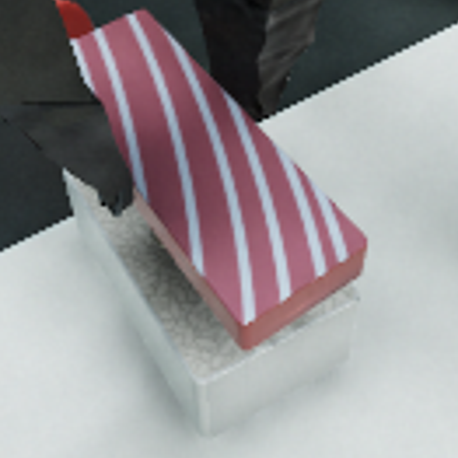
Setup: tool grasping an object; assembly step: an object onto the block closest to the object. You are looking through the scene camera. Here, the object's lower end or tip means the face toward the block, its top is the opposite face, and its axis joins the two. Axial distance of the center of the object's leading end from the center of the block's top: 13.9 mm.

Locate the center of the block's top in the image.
[194, 220]
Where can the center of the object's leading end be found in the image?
[189, 171]
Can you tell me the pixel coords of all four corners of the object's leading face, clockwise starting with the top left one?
[50, 92], [150, 43], [366, 273], [244, 356]
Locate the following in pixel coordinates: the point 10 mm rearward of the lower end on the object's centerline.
[183, 139]
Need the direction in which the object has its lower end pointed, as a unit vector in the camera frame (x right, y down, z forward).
[0.07, 0.61, 0.79]
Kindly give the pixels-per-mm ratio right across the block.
4.7
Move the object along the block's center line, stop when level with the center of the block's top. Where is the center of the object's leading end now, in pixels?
[193, 220]
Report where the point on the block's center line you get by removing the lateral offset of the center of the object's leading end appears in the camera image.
[189, 172]
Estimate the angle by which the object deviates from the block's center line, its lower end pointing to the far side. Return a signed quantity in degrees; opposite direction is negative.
11
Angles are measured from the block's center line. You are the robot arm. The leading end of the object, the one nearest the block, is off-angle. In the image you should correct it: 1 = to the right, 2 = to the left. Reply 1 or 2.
2
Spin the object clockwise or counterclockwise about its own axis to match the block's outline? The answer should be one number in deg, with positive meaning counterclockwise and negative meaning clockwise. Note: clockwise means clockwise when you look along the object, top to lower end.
-3
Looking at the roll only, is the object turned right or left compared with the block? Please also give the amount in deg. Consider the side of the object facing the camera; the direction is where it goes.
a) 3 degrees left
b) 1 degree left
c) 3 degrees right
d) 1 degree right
c
